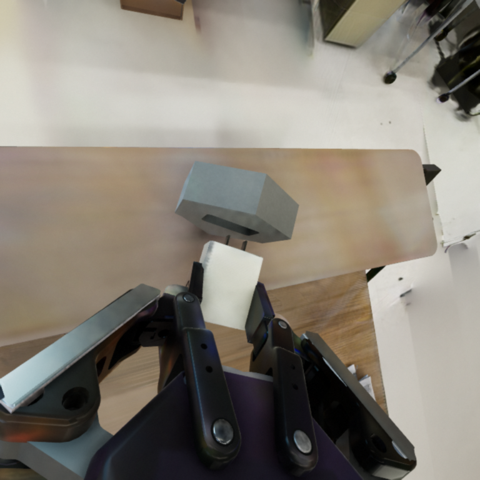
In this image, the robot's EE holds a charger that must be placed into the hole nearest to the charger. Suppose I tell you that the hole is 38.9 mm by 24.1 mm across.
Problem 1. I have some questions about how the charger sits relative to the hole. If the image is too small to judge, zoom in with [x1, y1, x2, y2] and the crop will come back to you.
[110, 170, 300, 360]
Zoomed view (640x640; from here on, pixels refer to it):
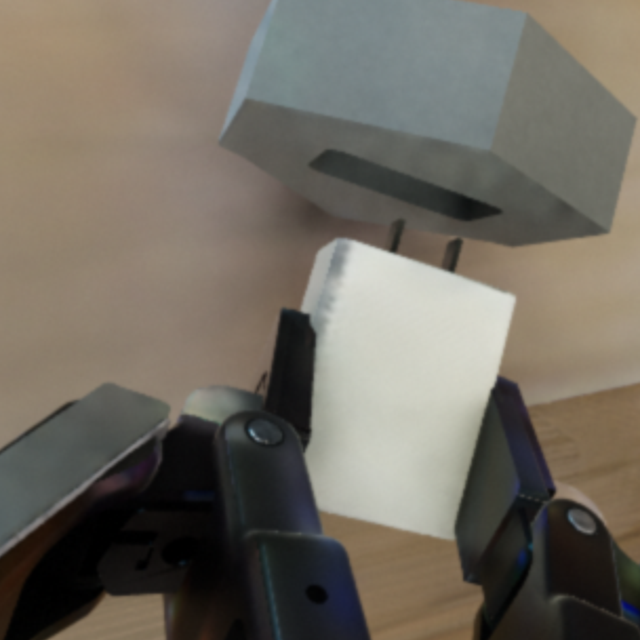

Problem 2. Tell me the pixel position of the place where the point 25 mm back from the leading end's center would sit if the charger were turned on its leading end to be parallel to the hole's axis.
(394, 349)

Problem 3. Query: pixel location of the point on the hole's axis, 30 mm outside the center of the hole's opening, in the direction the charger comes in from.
(364, 327)

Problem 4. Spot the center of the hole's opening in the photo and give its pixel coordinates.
(403, 188)

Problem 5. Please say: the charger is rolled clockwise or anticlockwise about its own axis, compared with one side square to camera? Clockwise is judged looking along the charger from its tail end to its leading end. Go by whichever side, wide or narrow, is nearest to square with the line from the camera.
clockwise

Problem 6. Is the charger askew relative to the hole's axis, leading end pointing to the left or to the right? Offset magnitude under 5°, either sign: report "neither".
neither

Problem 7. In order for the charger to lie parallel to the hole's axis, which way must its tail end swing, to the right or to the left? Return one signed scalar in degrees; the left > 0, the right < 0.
0

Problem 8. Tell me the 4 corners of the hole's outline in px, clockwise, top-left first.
(303, 166), (330, 146), (509, 211), (464, 222)

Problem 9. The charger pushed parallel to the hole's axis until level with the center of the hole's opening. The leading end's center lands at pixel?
(437, 194)

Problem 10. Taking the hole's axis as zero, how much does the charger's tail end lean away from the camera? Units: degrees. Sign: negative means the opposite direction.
-3

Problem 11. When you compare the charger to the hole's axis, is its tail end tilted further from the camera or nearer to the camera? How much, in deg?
3° nearer

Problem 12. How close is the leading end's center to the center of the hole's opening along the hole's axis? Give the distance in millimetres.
8 mm

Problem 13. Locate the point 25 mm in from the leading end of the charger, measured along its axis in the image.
(395, 349)

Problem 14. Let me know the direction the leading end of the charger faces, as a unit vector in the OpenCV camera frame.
[0.25, -0.94, 0.23]

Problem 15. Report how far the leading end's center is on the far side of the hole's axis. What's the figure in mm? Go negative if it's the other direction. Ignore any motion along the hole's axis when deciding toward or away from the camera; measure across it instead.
-3

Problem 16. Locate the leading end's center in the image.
(427, 230)

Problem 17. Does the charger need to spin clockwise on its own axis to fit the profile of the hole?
yes
